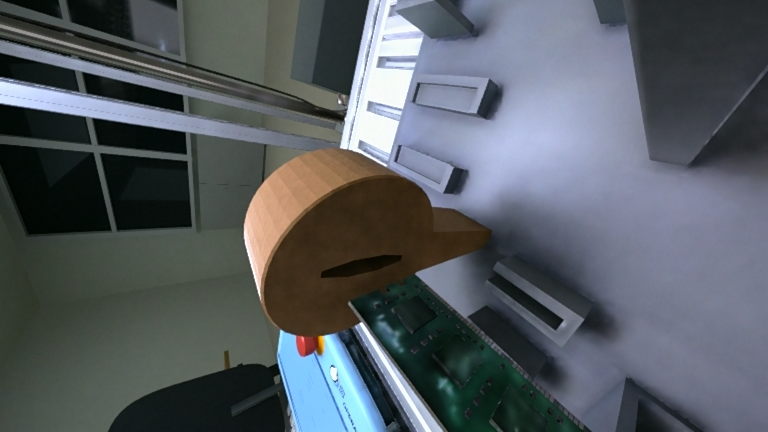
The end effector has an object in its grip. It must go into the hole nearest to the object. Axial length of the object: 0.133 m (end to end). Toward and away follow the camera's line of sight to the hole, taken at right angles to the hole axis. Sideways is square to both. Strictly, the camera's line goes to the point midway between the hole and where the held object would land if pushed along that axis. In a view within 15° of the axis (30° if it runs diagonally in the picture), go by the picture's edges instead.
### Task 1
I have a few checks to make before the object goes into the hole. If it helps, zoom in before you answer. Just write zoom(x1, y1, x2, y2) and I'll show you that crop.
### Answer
zoom(230, 102, 560, 432)
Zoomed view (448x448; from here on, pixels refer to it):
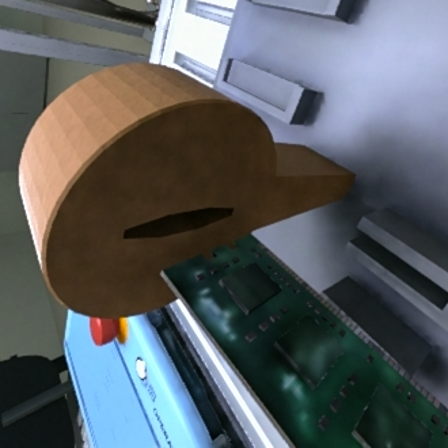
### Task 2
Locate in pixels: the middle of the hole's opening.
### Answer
[185, 222]
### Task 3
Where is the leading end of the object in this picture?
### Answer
[212, 250]
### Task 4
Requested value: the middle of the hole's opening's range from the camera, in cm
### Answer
7.7 cm
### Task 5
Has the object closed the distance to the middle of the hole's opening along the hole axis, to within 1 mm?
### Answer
No
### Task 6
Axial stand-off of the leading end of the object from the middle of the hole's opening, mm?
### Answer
9.1 mm
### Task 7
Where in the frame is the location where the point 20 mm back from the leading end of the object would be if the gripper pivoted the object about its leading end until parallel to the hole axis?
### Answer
[272, 321]
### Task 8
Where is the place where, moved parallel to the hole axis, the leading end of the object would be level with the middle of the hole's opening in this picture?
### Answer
[191, 226]
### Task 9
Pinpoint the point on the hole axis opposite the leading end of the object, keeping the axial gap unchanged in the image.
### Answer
[206, 246]
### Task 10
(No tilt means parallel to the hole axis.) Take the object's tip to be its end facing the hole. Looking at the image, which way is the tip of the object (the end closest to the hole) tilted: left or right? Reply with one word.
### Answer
left
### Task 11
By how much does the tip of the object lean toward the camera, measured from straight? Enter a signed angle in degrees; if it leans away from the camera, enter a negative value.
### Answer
4°
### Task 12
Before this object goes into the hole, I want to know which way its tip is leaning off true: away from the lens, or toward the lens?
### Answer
Toward the lens
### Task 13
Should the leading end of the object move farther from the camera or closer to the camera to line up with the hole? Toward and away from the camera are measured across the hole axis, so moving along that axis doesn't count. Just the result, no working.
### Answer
Closer
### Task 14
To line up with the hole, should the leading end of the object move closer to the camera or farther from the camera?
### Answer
Closer
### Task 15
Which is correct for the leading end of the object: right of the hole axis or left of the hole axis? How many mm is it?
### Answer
0.4 mm right
